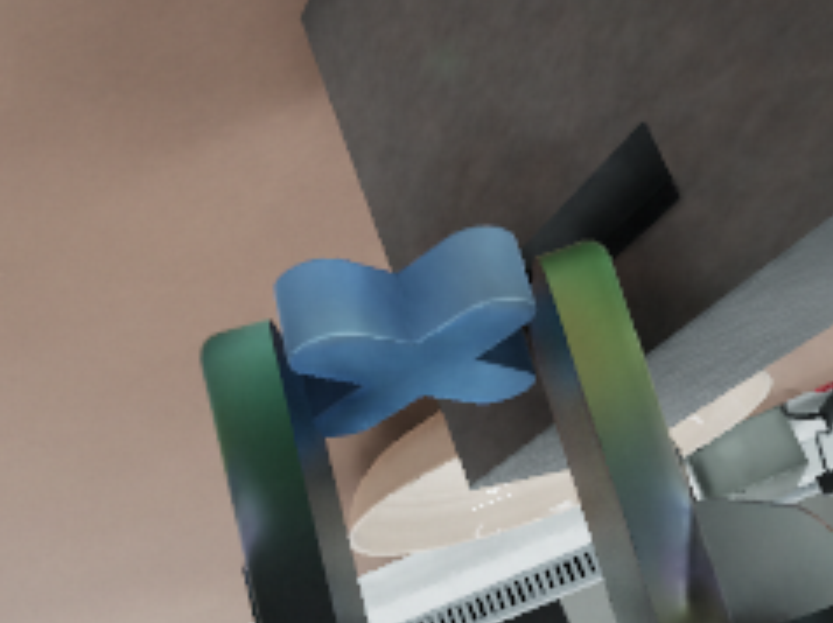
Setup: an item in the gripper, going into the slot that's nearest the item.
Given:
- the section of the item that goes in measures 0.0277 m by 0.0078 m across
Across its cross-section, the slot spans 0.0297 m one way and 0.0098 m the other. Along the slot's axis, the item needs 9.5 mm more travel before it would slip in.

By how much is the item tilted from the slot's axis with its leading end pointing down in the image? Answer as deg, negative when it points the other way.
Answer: 12

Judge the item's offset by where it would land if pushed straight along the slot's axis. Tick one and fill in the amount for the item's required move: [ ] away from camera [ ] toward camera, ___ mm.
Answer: Toward camera, 1.4 mm

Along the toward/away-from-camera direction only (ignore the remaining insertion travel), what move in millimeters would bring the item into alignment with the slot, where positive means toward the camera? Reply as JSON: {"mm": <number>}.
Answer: {"mm": 1.4}

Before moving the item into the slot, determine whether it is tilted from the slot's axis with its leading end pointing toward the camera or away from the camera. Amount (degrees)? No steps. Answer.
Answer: away, 9 deg

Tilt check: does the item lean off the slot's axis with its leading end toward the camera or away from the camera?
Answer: away

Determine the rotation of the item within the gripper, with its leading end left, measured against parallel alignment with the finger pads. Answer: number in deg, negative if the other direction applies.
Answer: -45

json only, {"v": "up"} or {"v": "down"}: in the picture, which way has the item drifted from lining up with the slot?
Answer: {"v": "down"}

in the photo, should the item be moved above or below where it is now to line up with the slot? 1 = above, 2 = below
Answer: 1

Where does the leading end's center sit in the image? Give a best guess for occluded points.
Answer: [515, 360]

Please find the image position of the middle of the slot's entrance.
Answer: [580, 238]

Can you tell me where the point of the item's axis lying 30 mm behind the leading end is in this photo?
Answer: [285, 319]

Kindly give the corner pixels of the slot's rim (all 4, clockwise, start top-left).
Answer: [644, 119], [681, 198], [527, 337], [501, 269]

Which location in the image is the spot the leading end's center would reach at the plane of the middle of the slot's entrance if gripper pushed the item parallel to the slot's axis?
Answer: [579, 352]

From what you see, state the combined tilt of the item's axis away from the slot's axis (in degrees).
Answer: 15 deg
